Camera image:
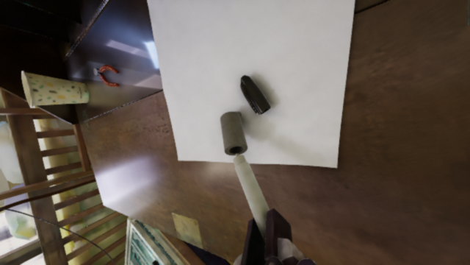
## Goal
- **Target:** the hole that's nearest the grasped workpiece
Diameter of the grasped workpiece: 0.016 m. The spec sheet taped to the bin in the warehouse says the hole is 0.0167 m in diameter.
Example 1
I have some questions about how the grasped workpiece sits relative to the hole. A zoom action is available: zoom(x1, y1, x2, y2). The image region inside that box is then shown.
zoom(200, 110, 300, 210)
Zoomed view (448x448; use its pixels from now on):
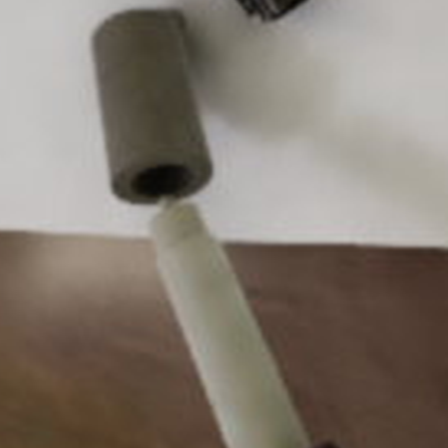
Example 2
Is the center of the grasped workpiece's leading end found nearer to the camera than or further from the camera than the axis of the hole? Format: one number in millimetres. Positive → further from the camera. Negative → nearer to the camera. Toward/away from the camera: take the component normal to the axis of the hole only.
+2
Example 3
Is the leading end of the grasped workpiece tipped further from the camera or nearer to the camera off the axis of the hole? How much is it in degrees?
Further, 1°
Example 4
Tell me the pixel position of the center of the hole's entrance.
(162, 181)
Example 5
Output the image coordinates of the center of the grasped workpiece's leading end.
(164, 196)
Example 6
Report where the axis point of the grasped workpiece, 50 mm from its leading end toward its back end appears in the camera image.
(245, 391)
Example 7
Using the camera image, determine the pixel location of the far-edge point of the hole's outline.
(165, 195)
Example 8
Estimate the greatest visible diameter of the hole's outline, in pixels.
64 px
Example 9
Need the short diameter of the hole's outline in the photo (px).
31 px
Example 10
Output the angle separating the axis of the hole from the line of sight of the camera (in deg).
62°
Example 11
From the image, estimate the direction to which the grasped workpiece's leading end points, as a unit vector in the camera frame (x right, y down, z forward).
[-0.34, -0.75, 0.57]
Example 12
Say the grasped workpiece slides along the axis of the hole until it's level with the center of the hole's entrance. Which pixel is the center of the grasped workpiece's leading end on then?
(162, 185)
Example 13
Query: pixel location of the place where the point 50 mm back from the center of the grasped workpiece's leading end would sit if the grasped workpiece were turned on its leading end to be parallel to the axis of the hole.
(204, 405)
